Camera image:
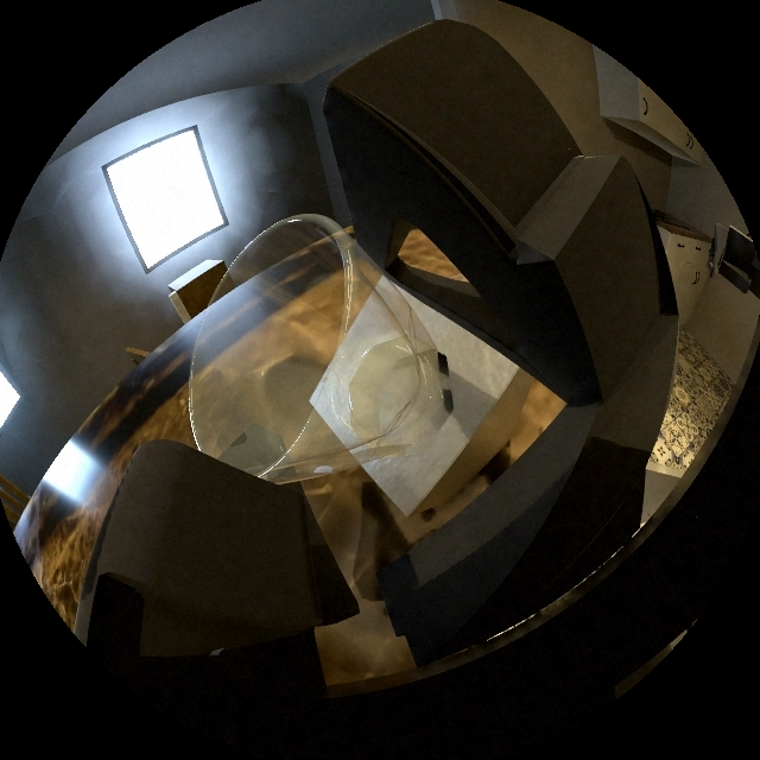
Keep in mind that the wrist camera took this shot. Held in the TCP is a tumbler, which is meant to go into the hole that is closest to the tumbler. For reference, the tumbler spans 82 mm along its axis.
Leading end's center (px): [386, 387]
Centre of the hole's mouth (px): [394, 395]
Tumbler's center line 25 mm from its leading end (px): [357, 377]
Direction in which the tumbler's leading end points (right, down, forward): [0.51, 0.19, 0.84]
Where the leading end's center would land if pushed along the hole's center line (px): [403, 393]
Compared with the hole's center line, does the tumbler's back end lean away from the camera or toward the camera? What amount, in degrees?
6° toward
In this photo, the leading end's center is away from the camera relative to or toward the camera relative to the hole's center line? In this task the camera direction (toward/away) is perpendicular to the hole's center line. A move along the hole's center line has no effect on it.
Toward
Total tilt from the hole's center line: 6°
